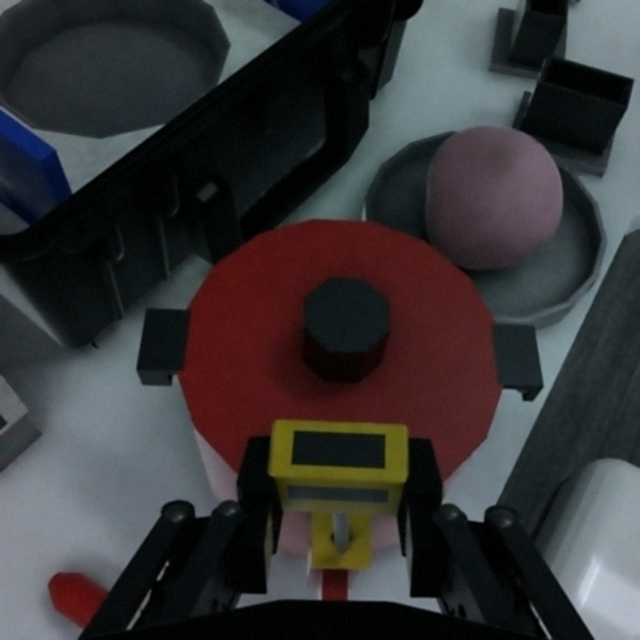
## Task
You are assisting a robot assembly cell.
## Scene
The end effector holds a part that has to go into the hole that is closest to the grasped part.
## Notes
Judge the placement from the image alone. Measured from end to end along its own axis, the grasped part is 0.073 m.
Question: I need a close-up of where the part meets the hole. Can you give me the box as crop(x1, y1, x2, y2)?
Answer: crop(290, 490, 400, 600)
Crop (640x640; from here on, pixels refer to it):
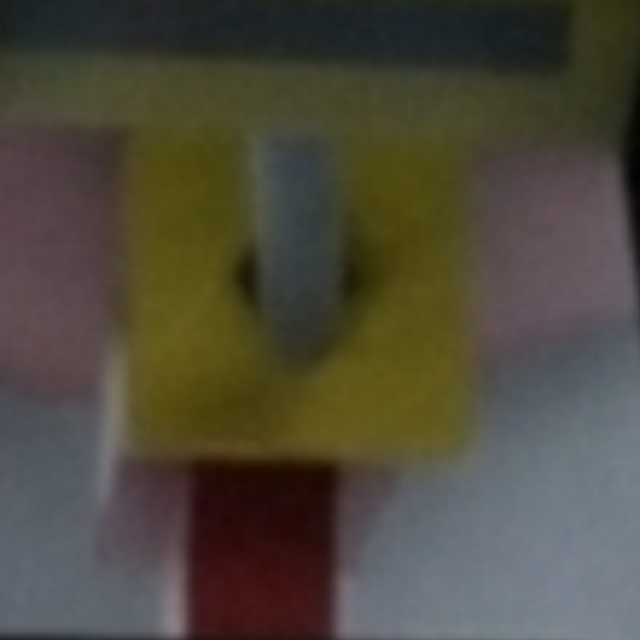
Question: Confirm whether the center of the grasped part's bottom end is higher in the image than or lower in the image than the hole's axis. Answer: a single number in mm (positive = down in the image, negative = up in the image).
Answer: +4.8
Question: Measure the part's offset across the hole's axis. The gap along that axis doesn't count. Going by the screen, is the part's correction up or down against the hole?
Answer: The correction is up on the screen.
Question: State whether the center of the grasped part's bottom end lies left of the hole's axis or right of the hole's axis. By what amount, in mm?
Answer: 0.0 mm
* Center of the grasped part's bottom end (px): (302, 358)
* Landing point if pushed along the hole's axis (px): (300, 366)
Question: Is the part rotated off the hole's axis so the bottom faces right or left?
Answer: Right
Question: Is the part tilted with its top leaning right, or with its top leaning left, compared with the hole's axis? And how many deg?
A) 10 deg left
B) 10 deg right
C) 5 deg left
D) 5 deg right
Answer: C
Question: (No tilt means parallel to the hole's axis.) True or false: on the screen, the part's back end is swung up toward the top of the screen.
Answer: True
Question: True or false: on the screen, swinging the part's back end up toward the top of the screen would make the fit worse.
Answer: True
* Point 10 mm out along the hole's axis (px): (313, 223)
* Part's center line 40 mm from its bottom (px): (293, 81)
